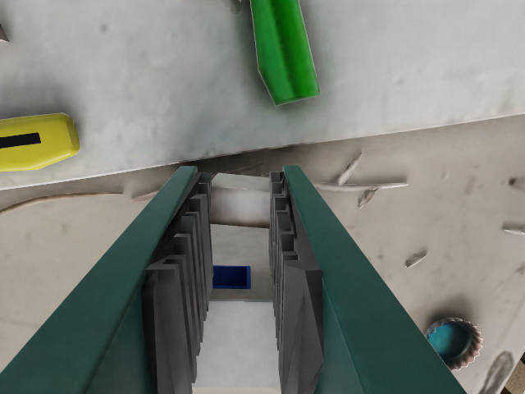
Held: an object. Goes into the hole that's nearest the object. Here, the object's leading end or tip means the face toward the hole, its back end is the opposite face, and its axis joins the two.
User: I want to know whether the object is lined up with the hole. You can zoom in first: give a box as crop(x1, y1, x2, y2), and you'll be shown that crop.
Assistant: crop(100, 80, 350, 330)
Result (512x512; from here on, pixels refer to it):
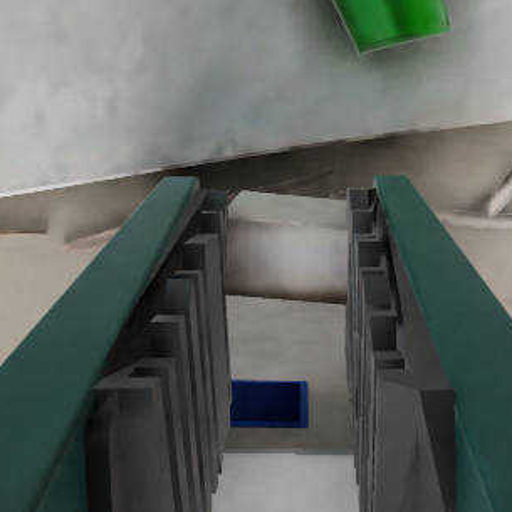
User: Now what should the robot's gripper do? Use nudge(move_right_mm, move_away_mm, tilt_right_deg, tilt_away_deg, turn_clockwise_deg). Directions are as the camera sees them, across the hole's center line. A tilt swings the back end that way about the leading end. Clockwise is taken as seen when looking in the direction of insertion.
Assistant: nudge(-8.5, 1.1, 1, 8, -9)
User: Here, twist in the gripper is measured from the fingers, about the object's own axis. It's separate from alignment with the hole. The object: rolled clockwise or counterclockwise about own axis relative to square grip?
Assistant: Clockwise
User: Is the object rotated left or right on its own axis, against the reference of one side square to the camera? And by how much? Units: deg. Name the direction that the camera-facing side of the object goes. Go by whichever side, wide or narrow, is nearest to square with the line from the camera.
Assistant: Left, 10 degrees
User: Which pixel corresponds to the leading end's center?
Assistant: (293, 282)
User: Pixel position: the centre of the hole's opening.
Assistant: (227, 401)
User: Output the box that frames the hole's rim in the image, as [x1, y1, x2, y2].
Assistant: [141, 380, 301, 425]
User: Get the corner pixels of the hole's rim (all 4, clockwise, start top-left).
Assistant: (162, 380), (301, 382), (300, 425), (141, 423)
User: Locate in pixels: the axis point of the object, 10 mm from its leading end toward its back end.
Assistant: (294, 209)
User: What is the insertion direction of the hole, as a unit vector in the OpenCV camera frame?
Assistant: [-0.04, 0.97, 0.22]
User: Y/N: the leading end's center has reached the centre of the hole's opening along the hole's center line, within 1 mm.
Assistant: No
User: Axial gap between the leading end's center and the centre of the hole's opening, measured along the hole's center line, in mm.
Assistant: 17 mm
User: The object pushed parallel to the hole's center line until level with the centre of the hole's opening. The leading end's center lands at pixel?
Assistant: (290, 404)
